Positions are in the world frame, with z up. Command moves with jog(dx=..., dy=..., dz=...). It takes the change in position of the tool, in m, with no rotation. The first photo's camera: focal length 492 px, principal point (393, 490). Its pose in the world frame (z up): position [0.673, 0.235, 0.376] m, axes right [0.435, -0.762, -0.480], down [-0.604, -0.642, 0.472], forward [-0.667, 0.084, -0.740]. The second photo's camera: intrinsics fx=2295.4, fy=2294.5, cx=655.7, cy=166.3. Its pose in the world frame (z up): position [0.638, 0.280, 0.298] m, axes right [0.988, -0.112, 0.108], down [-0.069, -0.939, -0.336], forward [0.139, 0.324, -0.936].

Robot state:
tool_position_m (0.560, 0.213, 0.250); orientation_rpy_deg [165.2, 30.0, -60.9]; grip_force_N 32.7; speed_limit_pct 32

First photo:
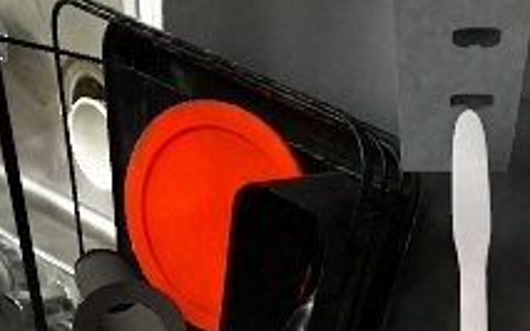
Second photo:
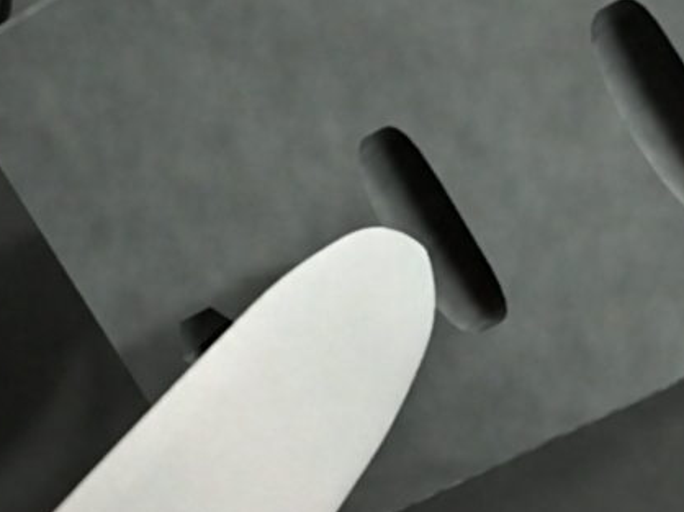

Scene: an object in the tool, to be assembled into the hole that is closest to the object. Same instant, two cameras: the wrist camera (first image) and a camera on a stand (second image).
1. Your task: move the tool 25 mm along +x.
jog(dx=0.025, dy=0.000, dz=0.000)
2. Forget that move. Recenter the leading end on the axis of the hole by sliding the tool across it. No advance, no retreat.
jog(dx=-0.005, dy=-0.002, dz=-0.004)
